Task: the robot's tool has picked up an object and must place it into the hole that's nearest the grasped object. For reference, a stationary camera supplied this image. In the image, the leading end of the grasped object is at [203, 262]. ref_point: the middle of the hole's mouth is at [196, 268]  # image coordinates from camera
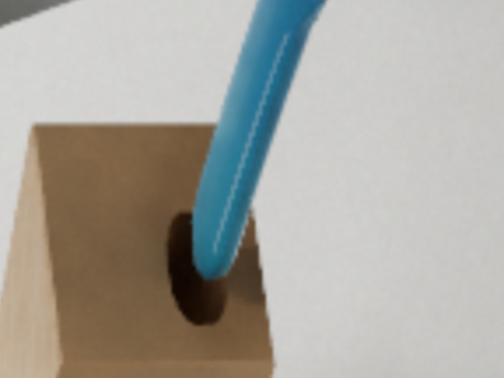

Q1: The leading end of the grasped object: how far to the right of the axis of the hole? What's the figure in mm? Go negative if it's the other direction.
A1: 1
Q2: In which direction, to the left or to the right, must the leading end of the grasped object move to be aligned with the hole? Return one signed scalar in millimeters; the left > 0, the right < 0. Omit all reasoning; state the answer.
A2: 1
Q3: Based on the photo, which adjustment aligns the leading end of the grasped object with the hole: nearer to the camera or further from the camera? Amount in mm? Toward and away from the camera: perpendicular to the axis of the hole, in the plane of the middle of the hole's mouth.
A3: 0 mm
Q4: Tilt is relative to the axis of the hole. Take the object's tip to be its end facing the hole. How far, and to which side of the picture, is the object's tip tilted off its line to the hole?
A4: 3.6° to the left
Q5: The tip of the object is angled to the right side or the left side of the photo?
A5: It is angled to the left side.
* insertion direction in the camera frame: [-0.13, 0.60, 0.79]
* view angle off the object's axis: 38.7 deg
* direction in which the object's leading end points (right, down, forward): [-0.19, 0.59, 0.78]
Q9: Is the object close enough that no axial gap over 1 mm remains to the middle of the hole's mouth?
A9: yes
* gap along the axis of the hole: 1 mm
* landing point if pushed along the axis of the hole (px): [202, 266]
